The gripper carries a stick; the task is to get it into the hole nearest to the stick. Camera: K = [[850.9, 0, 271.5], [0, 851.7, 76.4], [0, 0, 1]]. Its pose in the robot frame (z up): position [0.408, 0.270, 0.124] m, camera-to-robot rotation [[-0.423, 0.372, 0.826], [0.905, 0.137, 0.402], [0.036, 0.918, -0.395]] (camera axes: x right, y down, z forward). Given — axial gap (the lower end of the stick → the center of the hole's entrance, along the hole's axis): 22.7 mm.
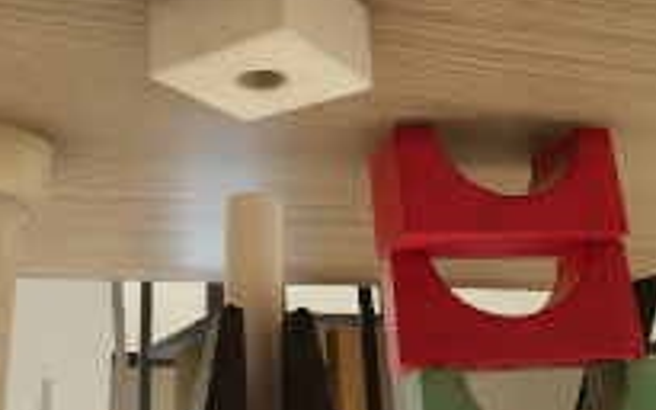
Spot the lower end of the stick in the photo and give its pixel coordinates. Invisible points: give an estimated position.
[253, 198]
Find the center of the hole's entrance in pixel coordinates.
[261, 82]
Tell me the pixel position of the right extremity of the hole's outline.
[288, 81]
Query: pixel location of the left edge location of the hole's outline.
[234, 83]
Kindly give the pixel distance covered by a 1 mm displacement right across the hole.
5.6
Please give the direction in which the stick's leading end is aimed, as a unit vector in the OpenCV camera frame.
[0.00, -0.92, 0.39]
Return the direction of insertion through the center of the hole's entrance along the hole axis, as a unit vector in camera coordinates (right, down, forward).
[-0.04, -0.92, 0.39]
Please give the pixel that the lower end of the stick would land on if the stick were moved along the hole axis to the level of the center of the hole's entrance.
[250, 69]
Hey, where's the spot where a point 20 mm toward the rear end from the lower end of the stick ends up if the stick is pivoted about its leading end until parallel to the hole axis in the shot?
[257, 327]
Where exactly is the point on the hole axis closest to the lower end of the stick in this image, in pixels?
[266, 207]
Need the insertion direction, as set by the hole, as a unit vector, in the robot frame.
[0.00, 0.00, -1.00]
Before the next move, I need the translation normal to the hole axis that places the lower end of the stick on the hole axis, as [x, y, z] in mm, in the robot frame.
[4.5, 4.2, 0.0]
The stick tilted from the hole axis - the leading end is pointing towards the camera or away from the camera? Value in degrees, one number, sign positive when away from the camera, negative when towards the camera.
0
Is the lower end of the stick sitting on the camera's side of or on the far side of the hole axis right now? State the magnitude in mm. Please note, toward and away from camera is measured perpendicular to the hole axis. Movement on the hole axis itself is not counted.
6 mm to the camera's side
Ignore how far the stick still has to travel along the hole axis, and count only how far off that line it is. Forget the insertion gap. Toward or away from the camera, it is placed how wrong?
Too much toward the camera
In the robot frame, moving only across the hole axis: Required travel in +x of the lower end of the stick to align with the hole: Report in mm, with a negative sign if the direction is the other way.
5
